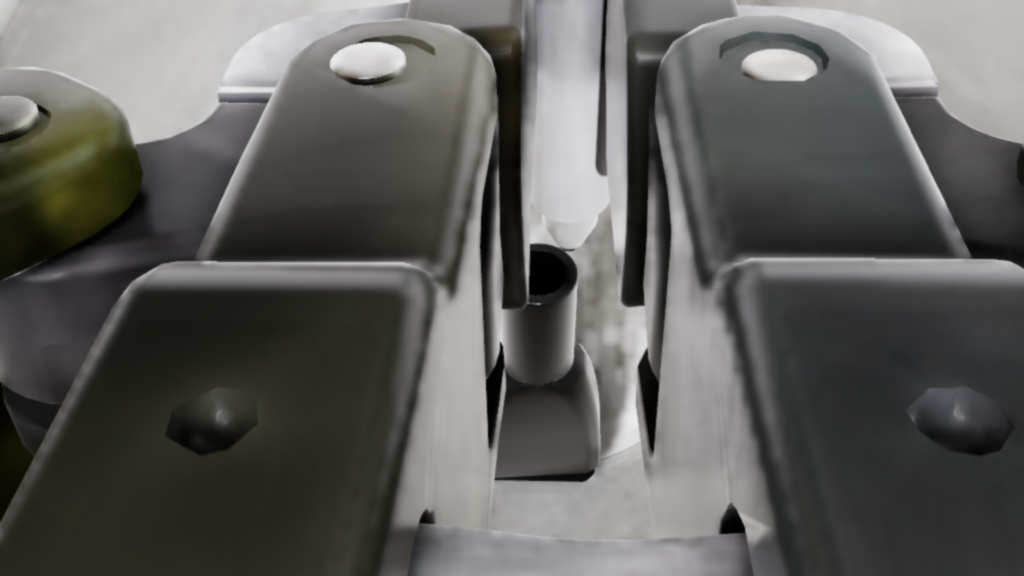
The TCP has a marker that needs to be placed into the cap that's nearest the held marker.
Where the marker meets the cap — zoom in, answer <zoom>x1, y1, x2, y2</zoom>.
<zoom>400, 20, 700, 320</zoom>
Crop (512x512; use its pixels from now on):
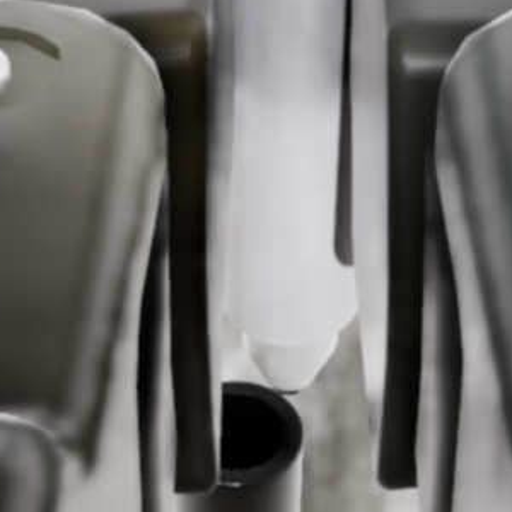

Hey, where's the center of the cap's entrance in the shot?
[235, 431]

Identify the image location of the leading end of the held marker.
[289, 392]

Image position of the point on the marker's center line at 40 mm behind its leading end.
[294, 65]

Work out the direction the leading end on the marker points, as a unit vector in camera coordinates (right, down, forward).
[0.03, 0.44, 0.90]

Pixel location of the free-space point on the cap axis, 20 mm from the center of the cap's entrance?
[237, 242]

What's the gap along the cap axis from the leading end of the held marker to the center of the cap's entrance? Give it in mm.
1.0 mm

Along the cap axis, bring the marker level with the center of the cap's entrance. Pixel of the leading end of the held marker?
[288, 401]

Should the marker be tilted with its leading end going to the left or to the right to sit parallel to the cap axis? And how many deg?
Left, 1 degree

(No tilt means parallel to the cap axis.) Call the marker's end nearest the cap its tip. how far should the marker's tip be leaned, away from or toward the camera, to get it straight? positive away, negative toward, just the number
-12°

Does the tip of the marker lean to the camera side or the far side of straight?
It leans to the far side, by 12°.

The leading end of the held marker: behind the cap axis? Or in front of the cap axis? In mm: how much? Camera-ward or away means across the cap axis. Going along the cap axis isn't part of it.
Behind, 3.0 mm

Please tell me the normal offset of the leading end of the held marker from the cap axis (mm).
4.9 mm

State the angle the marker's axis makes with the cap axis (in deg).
12 degrees
